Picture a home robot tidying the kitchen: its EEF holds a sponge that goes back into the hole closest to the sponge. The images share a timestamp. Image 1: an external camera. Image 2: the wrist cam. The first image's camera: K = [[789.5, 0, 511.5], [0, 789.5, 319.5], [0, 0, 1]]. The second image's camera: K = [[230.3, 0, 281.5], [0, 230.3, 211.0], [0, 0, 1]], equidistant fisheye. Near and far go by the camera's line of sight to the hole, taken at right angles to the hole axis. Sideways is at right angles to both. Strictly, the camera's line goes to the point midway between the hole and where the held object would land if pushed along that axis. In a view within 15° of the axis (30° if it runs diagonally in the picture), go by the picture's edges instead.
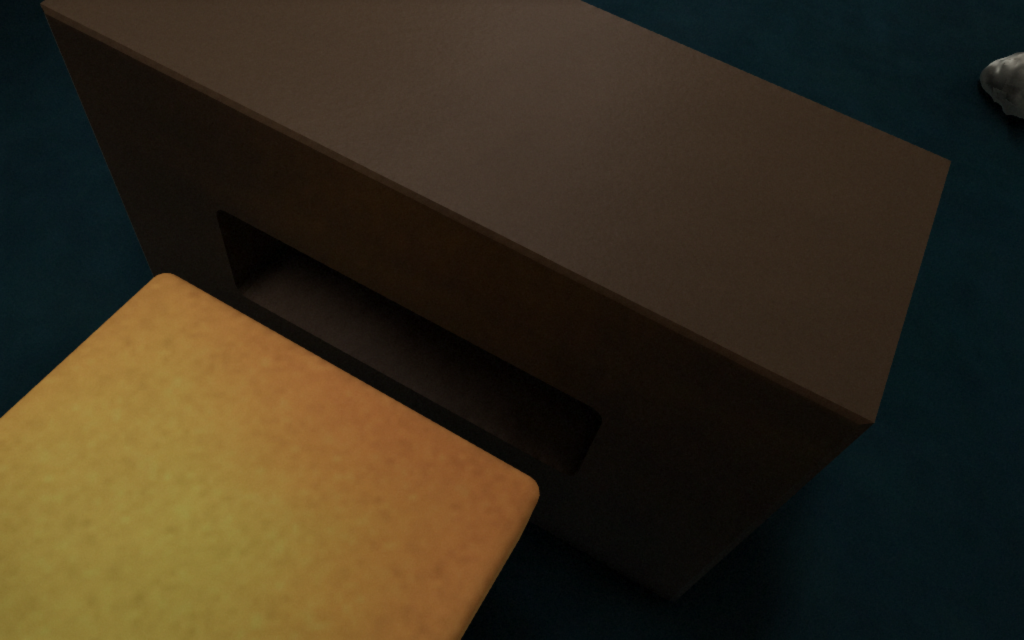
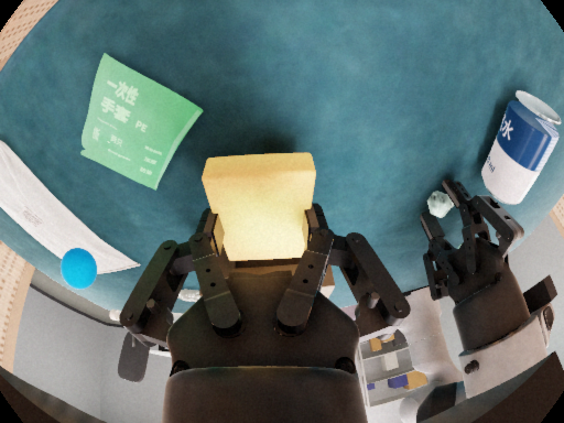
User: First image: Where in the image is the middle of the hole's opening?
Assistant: (398, 346)
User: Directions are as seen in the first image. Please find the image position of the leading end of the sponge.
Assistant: (348, 398)
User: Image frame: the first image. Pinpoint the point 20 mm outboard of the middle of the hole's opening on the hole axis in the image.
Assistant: (328, 438)
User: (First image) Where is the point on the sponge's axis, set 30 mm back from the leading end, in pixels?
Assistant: (220, 563)
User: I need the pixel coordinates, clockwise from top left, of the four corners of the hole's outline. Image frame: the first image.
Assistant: (213, 205), (605, 414), (574, 479), (237, 292)
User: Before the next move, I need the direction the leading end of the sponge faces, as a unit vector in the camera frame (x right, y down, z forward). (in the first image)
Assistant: [0.47, -0.70, 0.54]
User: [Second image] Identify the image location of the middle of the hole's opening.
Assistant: (265, 255)
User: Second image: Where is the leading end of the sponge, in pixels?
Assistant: (265, 250)
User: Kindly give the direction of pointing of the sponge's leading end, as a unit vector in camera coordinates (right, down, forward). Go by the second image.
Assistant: [0.01, 0.64, 0.77]
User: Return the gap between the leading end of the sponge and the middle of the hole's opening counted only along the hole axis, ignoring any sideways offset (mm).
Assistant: 14 mm
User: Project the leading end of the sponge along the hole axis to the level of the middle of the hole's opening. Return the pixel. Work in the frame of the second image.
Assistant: (266, 257)
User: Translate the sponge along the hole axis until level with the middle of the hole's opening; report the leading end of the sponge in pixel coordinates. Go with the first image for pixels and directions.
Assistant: (396, 337)
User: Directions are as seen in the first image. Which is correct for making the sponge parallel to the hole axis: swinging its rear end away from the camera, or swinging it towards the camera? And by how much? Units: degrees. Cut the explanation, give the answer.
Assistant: towards, 0.3 degrees
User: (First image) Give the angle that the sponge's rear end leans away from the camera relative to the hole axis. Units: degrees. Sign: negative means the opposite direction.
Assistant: 0.3
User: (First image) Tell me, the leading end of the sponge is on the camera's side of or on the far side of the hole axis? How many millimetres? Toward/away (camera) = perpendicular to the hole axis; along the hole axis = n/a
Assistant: camera's side, 2 mm
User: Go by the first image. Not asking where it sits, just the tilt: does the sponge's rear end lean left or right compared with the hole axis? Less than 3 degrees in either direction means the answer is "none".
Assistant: none
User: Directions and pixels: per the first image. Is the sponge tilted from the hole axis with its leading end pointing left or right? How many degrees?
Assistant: left, 0.4 degrees
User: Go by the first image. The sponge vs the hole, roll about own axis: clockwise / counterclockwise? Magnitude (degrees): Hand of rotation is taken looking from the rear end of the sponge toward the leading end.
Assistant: clockwise, 1.4 degrees
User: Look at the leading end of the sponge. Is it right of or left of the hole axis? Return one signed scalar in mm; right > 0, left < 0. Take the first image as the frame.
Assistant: -1
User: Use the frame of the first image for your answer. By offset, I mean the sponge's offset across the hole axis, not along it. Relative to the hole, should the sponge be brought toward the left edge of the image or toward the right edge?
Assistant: It should be brought toward the right edge.
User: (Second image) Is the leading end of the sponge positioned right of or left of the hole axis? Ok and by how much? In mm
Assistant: 0 mm
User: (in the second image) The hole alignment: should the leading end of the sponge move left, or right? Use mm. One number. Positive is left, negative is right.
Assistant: 0
